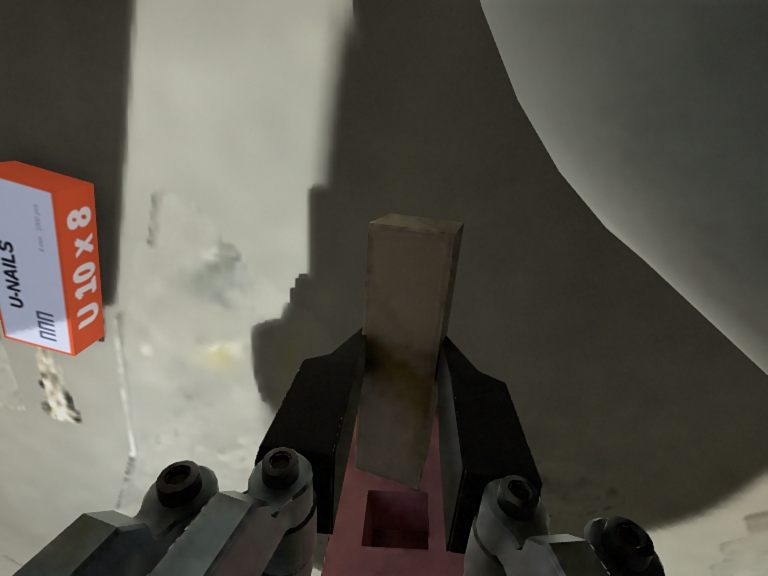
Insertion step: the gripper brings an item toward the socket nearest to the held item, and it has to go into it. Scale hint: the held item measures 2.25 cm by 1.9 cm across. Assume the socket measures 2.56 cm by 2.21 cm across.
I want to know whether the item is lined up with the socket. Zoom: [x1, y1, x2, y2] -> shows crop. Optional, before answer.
[180, 146, 610, 576]
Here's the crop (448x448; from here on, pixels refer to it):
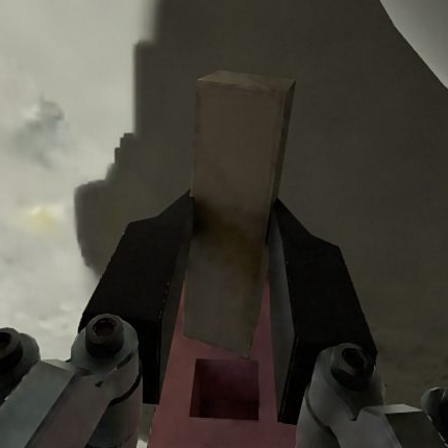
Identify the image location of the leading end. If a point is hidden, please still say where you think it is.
[222, 325]
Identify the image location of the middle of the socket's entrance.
[225, 387]
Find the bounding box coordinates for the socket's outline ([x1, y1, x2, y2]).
[188, 358, 260, 420]
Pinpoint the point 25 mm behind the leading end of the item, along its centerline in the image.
[228, 264]
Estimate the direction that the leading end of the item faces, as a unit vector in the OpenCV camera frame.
[-0.08, 0.93, 0.35]
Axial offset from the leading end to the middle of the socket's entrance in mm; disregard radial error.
35.3 mm
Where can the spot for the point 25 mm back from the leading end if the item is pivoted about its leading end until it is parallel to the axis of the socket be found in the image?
[218, 271]
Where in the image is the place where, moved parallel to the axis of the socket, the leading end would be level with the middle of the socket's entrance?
[226, 387]
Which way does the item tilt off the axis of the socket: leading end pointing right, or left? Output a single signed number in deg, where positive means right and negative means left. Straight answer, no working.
-8
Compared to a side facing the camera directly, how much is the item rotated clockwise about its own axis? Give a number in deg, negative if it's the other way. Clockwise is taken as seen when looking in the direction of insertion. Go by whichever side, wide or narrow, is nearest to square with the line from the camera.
12
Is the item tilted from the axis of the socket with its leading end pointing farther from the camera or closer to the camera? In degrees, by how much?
7 degrees closer
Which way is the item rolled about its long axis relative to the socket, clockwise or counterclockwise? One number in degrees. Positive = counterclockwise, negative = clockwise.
-14
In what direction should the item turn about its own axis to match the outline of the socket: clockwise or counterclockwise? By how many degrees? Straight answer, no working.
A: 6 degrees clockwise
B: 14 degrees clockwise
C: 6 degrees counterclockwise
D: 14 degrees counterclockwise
D
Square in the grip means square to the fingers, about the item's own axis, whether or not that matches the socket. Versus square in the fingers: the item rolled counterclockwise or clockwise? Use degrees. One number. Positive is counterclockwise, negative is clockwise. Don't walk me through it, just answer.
-13
